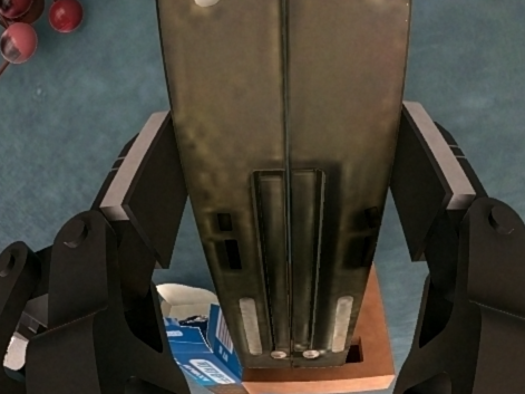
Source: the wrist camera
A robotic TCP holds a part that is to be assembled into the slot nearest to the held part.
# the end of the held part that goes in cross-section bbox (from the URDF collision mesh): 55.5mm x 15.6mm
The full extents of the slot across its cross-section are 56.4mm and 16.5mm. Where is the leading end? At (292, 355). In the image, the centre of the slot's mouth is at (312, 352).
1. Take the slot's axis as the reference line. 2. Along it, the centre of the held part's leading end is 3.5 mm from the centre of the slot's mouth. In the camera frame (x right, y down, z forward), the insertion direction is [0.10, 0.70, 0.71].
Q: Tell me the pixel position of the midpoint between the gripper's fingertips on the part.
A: (286, 133)
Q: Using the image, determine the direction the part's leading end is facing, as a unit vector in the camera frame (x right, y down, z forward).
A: [0.02, 0.75, 0.66]
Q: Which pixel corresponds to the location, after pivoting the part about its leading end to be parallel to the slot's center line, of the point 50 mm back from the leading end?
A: (280, 307)
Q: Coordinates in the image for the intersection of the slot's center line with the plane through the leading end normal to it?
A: (311, 349)
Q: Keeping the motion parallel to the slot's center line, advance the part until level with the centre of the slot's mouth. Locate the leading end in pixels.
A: (292, 358)
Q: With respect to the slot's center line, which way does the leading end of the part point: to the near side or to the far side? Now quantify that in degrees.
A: Near side, 3°
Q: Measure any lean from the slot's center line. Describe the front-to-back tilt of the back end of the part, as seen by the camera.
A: Leaning away from the camera
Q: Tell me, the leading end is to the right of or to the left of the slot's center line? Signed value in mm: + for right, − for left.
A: -11.2
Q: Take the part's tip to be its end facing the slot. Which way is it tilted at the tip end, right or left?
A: left
